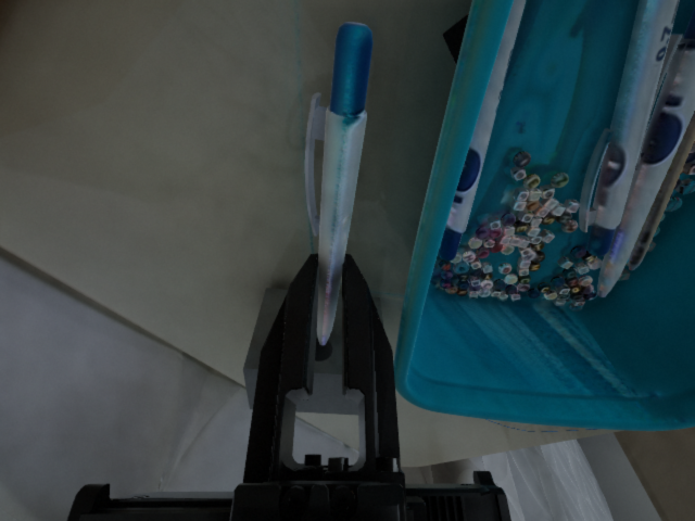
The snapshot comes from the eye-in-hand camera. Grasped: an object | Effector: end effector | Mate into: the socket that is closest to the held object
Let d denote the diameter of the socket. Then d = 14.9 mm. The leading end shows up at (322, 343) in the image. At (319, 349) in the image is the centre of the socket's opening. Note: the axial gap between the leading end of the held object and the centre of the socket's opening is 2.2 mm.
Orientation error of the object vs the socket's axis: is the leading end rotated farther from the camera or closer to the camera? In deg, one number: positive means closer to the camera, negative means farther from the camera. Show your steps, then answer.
If it were straight, the object would be seen about 35° from end-on
It's seen about 29° from end-on
Its rear end leans 35 - 29 = 6° closer to the camera, so its leading end points farther from the camera
Final answer: -6
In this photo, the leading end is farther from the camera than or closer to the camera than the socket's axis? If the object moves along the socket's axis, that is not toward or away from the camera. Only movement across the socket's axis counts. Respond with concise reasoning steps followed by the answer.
Leading end at (322, 343), socket at (319, 349)
Gap along the axis ≈ 2.2 mm
Pushed straight in, it lands at (322, 345)
Its miss has a component of 4.1 px farther from the camera
Scale that way ≈ 1.54 px/mm
Offset = 4.1 / 1.54 = 2.7 mm
Final answer: farther
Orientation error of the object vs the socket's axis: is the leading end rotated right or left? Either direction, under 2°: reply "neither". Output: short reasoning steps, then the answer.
Leading end at (322, 343)
50 mm back along its center line: (328, 285)
If it were straight, that would be at (330, 277)
The difference has a component of 1.3 px left
At about 2.25 px/mm, that's 1.3 / 2.25 = 0.6 mm
Its rear end leans asin(0.6 / 50) = 1° that way, so its leading end points right
Final answer: neither
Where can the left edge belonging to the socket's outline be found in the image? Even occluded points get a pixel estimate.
(305, 347)
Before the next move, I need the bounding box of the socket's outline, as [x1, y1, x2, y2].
[305, 337, 332, 361]
